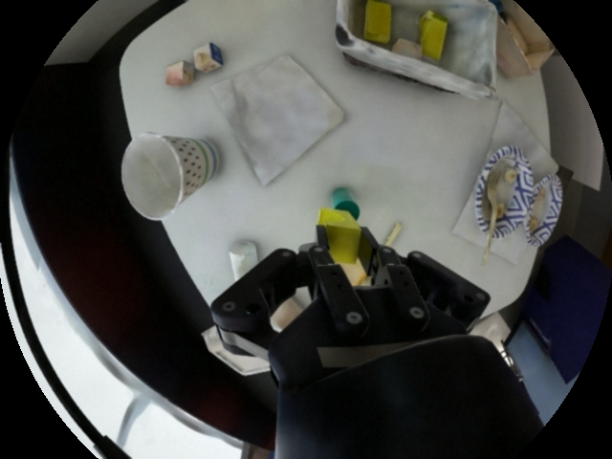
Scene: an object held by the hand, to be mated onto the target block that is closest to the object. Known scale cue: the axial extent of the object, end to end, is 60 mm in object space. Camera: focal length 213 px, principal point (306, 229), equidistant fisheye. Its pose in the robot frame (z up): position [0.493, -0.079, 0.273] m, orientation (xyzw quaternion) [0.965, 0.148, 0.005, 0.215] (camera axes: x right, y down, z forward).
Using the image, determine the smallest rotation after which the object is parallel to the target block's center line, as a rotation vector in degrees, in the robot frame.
[7, -2, 0]
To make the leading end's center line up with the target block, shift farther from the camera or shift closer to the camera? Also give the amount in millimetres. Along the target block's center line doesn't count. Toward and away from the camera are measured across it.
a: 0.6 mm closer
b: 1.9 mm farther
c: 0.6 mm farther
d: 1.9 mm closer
d
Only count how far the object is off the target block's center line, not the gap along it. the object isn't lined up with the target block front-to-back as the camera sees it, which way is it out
back, away from the camera
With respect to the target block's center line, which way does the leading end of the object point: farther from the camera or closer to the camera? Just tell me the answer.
Farther
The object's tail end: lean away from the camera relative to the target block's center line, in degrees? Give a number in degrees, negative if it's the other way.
-5
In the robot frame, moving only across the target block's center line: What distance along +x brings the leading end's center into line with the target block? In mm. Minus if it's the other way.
13.6
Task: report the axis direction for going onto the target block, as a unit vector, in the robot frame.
[0.00, 0.00, -1.00]
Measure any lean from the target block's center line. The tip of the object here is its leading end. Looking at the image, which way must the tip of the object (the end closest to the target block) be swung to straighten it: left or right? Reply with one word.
right
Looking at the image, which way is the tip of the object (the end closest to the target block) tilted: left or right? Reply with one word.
left
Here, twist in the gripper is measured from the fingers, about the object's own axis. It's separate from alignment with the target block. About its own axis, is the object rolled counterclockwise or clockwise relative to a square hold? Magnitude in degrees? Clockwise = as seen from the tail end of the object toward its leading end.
6 degrees clockwise
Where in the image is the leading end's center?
(331, 222)
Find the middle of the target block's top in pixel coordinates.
(346, 213)
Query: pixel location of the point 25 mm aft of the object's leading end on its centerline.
(335, 230)
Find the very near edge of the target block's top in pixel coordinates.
(343, 200)
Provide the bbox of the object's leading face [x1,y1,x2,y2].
[315, 206, 348, 237]
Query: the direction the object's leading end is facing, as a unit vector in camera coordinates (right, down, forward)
[-0.01, -0.32, 0.95]
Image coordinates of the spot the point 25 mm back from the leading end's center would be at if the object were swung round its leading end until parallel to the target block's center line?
(333, 233)
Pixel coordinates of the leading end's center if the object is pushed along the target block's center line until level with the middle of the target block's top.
(331, 218)
